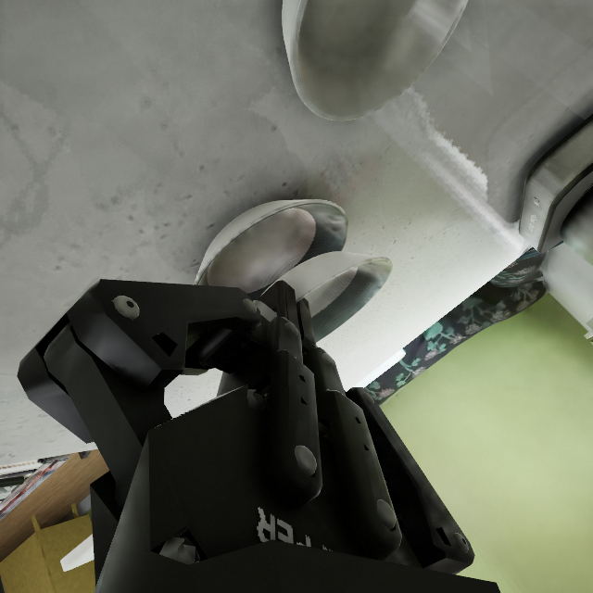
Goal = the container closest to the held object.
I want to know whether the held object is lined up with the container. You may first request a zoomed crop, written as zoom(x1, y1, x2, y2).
zoom(140, 120, 470, 450)
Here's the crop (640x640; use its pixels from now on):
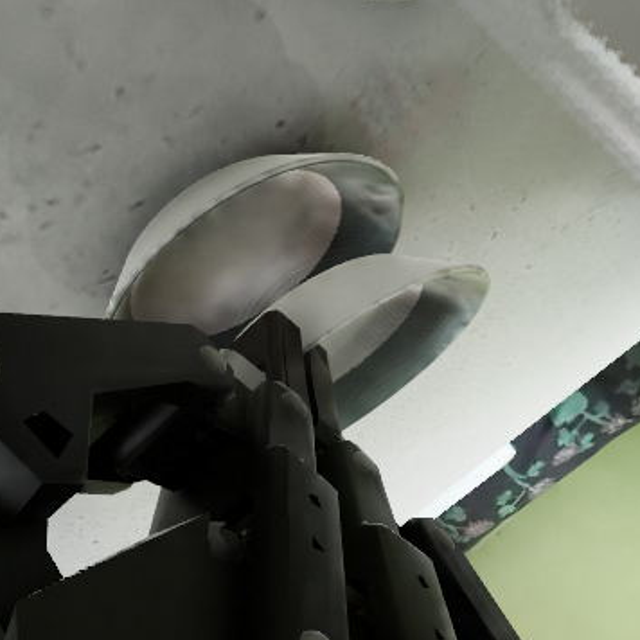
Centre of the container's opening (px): (262, 290)
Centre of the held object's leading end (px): (303, 324)
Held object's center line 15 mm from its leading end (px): (336, 370)
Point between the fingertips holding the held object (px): (269, 358)
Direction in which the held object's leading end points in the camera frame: [-0.55, -0.78, 0.30]
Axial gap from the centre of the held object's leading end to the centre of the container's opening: 11.8 mm
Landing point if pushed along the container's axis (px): (279, 291)
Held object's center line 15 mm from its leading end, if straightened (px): (334, 369)
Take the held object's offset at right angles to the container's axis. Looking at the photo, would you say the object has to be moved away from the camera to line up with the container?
No
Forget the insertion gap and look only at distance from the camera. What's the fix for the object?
Move it toward the camera.
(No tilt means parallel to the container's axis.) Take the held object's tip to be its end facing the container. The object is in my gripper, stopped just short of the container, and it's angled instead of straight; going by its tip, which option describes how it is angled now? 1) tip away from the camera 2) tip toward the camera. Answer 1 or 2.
2
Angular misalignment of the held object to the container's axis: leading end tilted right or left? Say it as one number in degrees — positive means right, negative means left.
0
